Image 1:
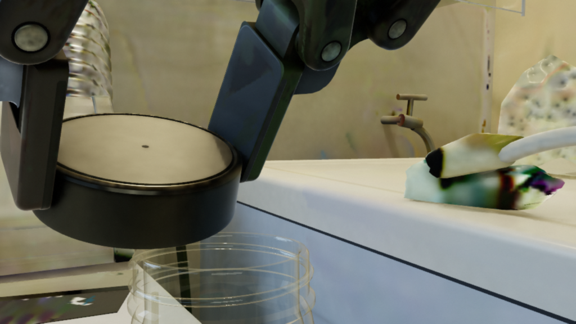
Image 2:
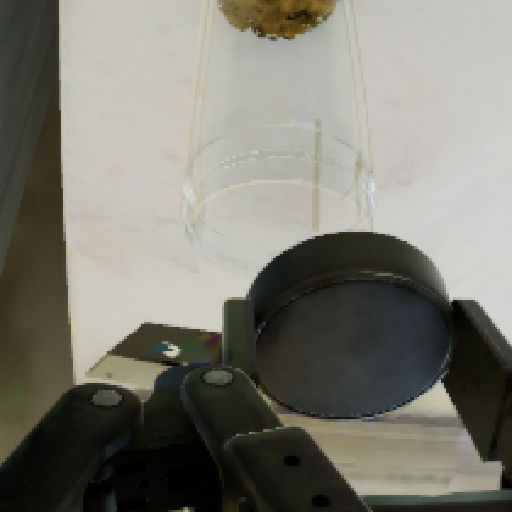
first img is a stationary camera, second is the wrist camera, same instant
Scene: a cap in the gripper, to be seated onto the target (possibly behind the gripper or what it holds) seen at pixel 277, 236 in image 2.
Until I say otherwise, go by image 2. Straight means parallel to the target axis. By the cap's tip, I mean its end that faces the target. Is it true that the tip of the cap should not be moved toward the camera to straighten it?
No

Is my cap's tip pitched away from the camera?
Yes.

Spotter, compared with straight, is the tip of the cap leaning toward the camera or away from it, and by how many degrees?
Away from the camera, 19°

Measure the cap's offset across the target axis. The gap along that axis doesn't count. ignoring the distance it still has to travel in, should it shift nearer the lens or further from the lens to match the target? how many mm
nearer the lens, 14 mm

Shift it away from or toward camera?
Toward

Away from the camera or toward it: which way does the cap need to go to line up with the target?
toward

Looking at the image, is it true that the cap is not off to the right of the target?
No

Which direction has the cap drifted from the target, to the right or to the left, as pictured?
It has drifted to the right.

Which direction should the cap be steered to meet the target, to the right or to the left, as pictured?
It should be steered to the left.

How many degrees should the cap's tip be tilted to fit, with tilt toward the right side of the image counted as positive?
5°

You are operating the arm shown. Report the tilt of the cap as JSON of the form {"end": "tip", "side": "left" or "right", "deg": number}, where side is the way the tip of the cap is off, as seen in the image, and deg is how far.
{"end": "tip", "side": "left", "deg": 5}

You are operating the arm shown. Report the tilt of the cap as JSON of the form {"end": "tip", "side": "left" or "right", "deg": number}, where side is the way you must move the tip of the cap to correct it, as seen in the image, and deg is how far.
{"end": "tip", "side": "right", "deg": 5}
